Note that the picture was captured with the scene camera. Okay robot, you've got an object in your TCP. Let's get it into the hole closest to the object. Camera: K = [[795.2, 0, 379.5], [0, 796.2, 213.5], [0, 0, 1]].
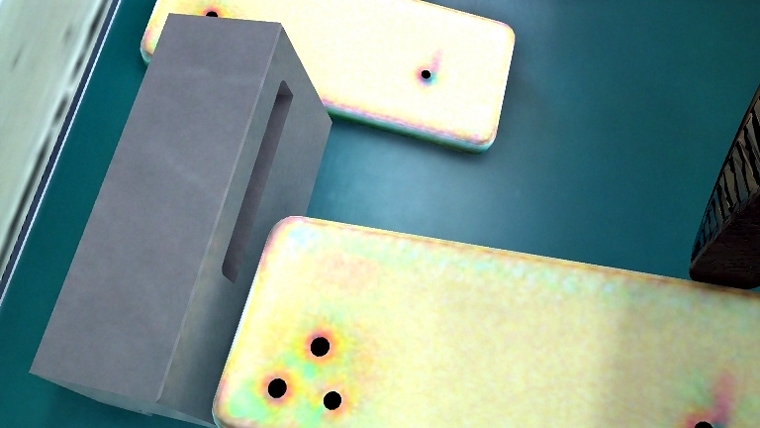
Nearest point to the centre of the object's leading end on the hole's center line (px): (288, 182)
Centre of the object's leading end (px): (245, 318)

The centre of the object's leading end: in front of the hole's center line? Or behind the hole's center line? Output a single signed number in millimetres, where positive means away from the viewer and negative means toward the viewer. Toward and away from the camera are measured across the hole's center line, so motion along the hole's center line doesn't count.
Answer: -10.4

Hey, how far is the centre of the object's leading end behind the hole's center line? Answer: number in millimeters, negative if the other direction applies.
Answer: -10.4

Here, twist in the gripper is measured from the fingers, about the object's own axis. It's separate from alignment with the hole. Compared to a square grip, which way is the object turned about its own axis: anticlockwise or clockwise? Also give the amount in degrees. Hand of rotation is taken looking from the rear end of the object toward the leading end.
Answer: 1° clockwise

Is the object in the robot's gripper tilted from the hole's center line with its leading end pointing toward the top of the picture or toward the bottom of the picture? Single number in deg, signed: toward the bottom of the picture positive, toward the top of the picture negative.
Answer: 0

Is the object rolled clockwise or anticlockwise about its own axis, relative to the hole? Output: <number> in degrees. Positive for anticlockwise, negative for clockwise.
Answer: -2

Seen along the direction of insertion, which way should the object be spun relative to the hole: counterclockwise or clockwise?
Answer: It should be spun counterclockwise.
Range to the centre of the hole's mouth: 19.0 cm
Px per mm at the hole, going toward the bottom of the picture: 4.2
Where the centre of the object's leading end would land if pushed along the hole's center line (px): (214, 312)
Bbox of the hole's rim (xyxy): [219, 76, 293, 284]
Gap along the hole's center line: 7.6 mm
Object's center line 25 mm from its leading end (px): (353, 340)
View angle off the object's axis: 66°
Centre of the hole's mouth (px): (259, 178)

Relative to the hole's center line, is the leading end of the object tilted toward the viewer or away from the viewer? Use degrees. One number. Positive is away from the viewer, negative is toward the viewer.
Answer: 0
